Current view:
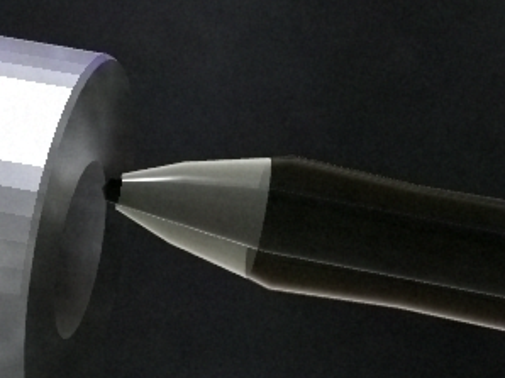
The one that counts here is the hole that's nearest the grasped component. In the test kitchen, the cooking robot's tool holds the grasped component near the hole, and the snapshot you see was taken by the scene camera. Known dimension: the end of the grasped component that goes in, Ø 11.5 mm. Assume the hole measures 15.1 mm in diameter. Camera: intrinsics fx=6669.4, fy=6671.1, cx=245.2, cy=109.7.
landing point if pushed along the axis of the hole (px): (98, 188)
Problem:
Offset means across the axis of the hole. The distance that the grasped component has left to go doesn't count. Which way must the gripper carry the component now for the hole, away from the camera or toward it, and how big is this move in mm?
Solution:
Toward the camera, 2.5 mm.
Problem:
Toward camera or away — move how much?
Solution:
2.5 mm toward the camera.
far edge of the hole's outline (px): (100, 252)
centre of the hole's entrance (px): (80, 249)
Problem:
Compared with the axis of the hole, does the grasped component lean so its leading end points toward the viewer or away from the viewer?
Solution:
toward
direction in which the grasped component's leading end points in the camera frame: [-0.98, -0.19, -0.09]
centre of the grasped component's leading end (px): (101, 189)
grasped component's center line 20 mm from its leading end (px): (332, 232)
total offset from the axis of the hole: 5.9 mm
